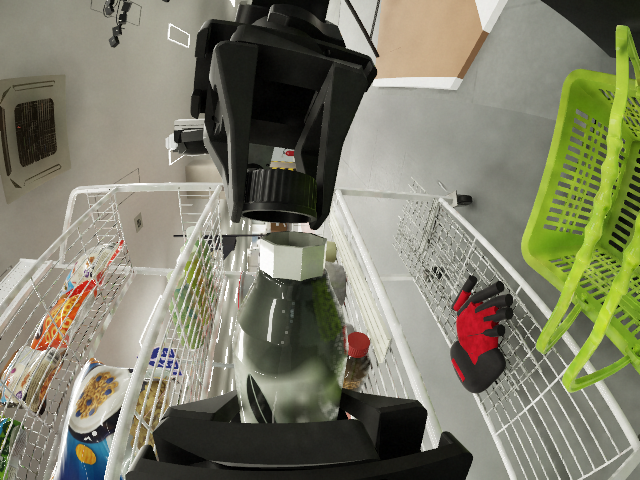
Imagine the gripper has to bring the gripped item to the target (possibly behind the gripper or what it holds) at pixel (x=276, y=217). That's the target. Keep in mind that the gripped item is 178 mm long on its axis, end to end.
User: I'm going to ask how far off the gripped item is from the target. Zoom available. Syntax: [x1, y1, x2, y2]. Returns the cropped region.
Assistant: [120, 130, 470, 480]
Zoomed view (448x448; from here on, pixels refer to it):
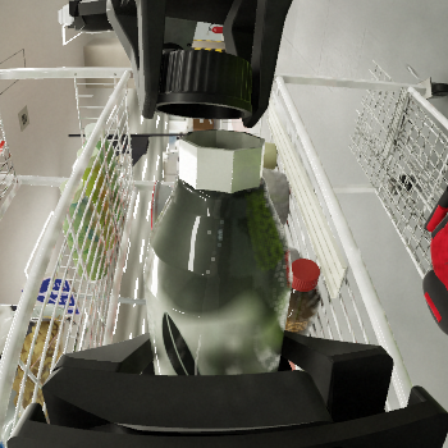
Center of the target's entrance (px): (200, 111)
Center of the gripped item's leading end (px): (223, 138)
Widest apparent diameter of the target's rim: 89 px
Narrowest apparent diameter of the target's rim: 14 px
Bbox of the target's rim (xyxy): [156, 102, 245, 118]
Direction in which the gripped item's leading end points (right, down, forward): [0.07, -0.97, -0.25]
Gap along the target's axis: 0.85 cm
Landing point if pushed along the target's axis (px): (224, 111)
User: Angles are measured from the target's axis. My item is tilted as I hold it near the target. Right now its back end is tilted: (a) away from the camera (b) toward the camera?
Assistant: a
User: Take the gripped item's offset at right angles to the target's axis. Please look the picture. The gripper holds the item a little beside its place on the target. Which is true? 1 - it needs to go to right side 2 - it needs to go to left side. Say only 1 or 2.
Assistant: 2
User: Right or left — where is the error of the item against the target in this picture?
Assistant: Right
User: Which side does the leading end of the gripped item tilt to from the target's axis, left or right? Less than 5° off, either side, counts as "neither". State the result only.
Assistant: neither
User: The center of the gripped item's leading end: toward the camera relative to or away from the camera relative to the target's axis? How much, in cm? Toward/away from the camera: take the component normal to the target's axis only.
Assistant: Hard to tell from this view: somewhere between 0.60 cm toward and 0.50 cm away. A closer look or another angle would help.
